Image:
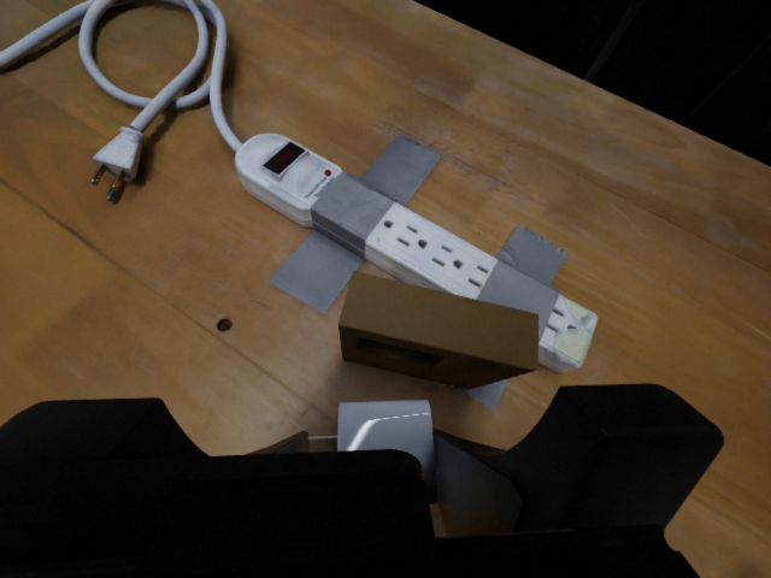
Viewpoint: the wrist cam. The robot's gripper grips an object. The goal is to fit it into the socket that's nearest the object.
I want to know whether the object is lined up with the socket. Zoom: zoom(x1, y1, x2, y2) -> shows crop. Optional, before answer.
zoom(310, 310, 490, 490)
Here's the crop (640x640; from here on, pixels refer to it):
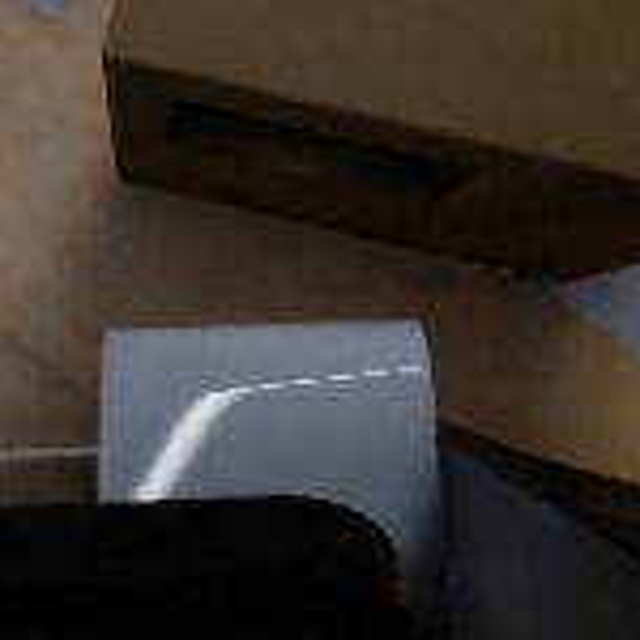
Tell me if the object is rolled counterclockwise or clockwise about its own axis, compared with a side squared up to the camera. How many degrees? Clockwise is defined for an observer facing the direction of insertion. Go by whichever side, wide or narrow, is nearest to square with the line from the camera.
clockwise, 3 degrees
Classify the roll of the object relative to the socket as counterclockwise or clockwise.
counterclockwise
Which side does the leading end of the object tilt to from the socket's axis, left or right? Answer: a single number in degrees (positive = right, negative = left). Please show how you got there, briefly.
Leading end at [261, 326]
10 mm back along its center line: [263, 405]
If it were straight, that would be at [245, 403]
The difference has a component of 17.8 px right
At about 7.43 px/mm, that's 17.8 / 7.43 = 2.4 mm
Its back end leans asin(2.4 / 10) = 14° that way, so its leading end points left
So: -14
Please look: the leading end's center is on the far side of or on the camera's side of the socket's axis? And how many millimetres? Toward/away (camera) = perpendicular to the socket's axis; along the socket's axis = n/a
Hard to tell from this view: somewhere between 2.0 mm to the far side and 13.0 mm to the far side. A closer look or another angle would help.
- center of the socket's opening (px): [311, 155]
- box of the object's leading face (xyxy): [104, 316, 422, 336]
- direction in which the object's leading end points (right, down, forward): [-0.04, -0.92, 0.40]
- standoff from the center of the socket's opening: 23.5 mm
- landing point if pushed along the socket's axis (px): [294, 161]
